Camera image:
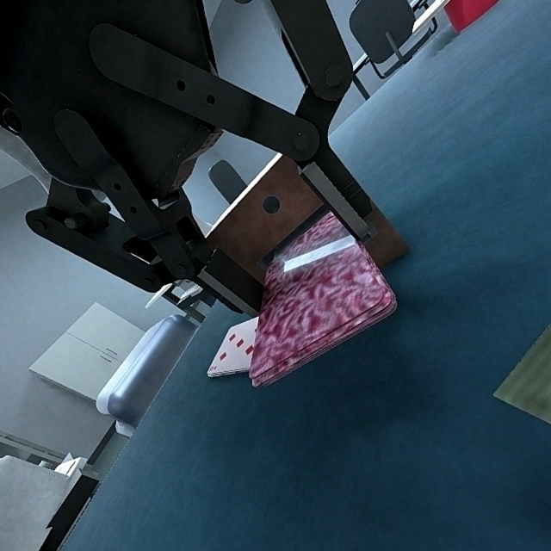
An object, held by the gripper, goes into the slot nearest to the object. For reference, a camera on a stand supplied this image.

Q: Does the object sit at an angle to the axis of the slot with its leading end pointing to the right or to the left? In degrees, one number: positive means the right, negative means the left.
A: -1
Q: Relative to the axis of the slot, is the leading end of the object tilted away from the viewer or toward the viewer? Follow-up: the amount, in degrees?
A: 0°
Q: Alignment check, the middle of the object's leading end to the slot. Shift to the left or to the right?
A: left
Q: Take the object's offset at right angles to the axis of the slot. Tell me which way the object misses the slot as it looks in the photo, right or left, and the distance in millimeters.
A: Right, 1.1 millimeters
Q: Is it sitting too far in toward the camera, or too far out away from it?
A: Too far out away from it
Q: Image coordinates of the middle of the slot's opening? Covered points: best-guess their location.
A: (300, 234)
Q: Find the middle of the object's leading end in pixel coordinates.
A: (302, 240)
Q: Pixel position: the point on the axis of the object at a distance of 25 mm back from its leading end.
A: (304, 259)
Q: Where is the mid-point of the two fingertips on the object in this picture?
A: (301, 266)
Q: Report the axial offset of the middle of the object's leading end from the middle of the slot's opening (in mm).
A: 2.9
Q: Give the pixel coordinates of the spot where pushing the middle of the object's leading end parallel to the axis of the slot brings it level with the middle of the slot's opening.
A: (302, 238)
